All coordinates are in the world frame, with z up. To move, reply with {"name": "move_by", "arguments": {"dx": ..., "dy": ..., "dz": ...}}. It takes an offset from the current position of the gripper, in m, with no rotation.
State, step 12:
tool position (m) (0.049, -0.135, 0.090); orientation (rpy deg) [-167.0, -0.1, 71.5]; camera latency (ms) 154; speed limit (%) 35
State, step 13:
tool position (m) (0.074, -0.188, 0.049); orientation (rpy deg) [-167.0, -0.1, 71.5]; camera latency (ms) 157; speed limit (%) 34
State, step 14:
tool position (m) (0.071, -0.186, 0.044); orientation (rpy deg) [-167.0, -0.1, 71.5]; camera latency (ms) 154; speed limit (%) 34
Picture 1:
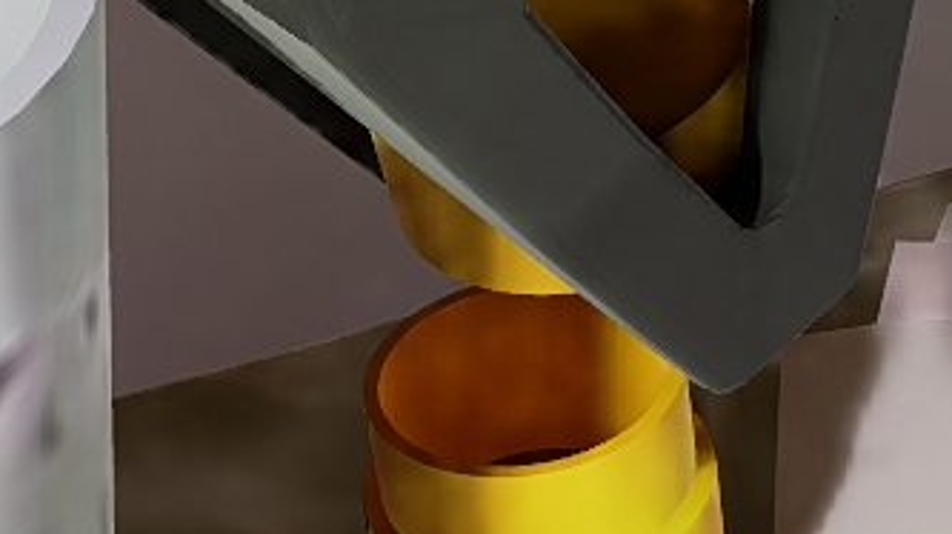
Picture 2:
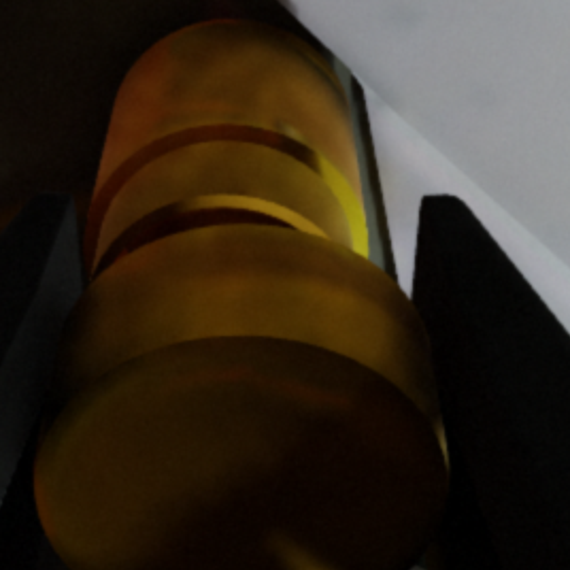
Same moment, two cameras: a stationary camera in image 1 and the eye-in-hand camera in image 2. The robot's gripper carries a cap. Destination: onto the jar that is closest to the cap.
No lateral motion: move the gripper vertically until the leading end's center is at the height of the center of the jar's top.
{"name": "move_by", "arguments": {"dx": 0.000, "dy": 0.000, "dz": -0.017}}

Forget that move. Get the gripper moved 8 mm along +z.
{"name": "move_by", "arguments": {"dx": 0.000, "dy": 0.000, "dz": 0.008}}
